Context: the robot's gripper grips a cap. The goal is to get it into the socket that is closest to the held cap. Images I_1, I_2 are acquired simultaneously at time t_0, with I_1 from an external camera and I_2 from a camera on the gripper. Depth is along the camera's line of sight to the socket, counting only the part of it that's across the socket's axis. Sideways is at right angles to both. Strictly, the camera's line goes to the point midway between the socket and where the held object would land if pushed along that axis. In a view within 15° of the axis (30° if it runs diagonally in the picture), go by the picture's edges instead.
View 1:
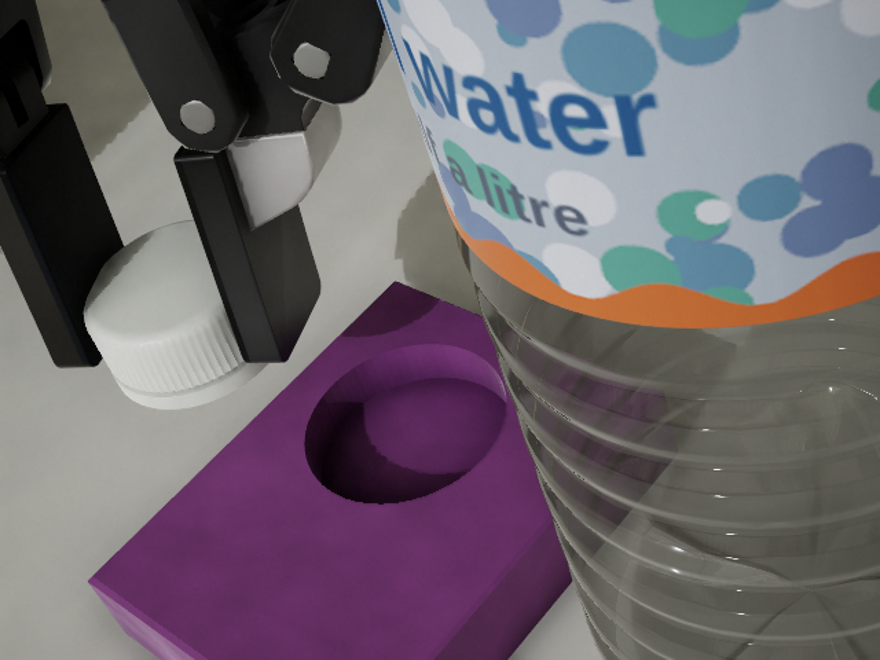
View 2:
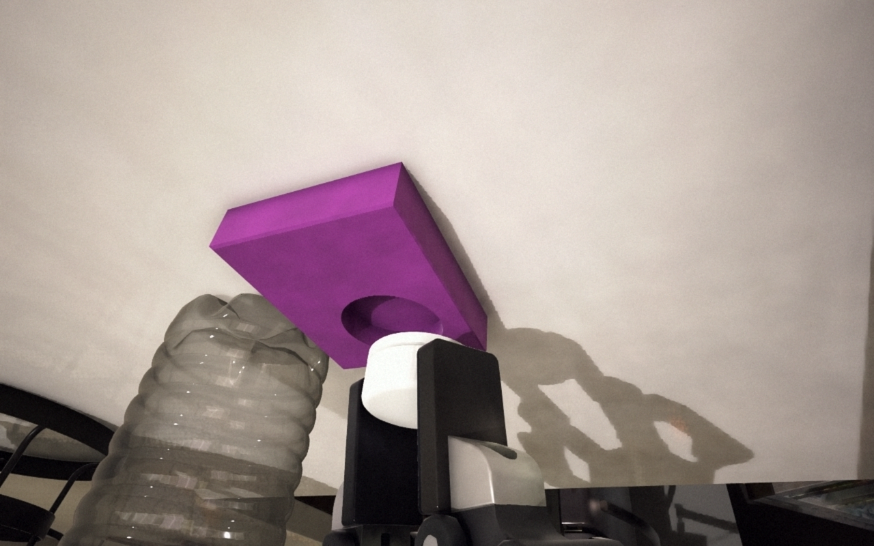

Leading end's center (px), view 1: (202, 341)
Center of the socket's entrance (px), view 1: (404, 420)
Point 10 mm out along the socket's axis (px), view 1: (387, 381)
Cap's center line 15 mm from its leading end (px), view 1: (166, 275)
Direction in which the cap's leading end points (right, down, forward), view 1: [0.26, 0.70, 0.66]
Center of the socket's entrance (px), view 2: (392, 325)
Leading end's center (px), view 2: (422, 359)
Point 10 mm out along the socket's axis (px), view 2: (387, 350)
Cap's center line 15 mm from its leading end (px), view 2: (416, 410)
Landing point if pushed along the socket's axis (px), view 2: (431, 288)
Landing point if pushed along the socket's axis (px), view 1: (255, 439)
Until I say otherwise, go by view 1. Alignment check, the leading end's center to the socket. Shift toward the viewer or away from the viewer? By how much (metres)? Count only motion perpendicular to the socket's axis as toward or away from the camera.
Toward, 0.0120 m
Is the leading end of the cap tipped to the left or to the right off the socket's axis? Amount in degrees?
Left, 0.2 degrees
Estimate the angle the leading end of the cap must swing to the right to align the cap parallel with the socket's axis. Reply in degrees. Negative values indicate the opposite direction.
0.2
